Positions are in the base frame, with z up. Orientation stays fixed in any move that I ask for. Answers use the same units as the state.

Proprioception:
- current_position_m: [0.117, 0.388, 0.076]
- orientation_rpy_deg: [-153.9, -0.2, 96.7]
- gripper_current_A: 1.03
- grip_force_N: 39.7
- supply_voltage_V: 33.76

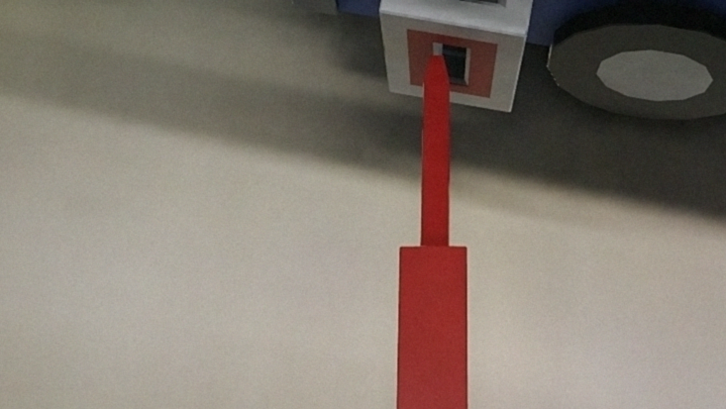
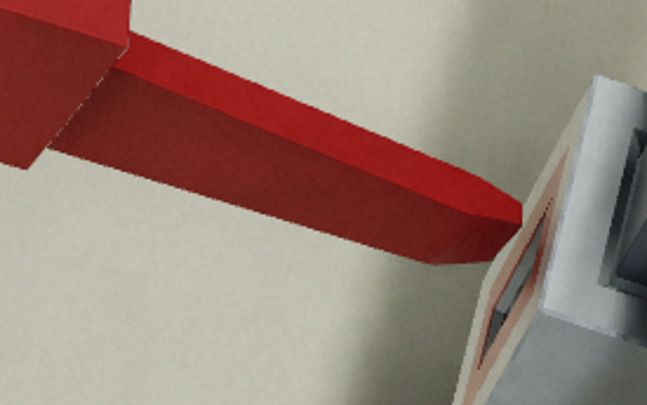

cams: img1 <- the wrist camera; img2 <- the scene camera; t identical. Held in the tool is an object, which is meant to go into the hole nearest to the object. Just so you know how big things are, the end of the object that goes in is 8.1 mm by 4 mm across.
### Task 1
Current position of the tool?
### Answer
[0.117, 0.388, 0.076]

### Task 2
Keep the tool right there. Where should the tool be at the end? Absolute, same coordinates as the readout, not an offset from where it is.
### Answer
[0.117, 0.388, 0.076]
